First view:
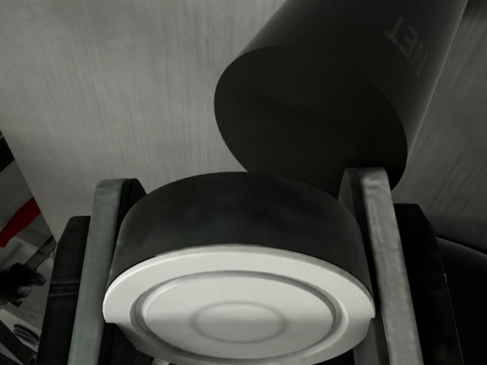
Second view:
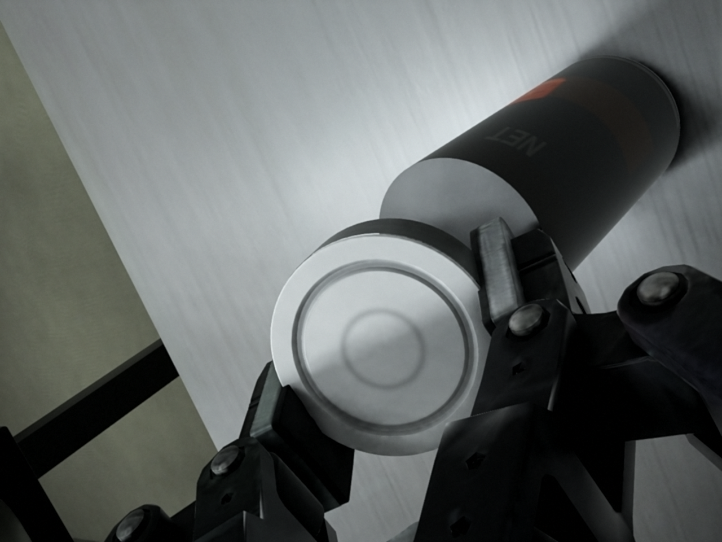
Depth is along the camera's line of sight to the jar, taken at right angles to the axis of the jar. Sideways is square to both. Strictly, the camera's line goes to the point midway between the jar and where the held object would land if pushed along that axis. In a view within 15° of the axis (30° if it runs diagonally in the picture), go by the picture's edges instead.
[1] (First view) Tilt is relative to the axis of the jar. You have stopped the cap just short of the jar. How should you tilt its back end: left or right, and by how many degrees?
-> Left, 23.9°
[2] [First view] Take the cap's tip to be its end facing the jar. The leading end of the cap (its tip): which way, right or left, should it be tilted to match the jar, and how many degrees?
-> Right, 23.9°
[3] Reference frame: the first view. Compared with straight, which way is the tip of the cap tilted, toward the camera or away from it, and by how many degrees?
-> Away from the camera, 8.6°
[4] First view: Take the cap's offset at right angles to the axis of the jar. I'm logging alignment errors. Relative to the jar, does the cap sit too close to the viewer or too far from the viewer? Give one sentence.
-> It sits too far from the viewer.
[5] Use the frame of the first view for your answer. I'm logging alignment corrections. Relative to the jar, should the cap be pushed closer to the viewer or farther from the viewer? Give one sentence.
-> It should be pushed closer to the viewer.
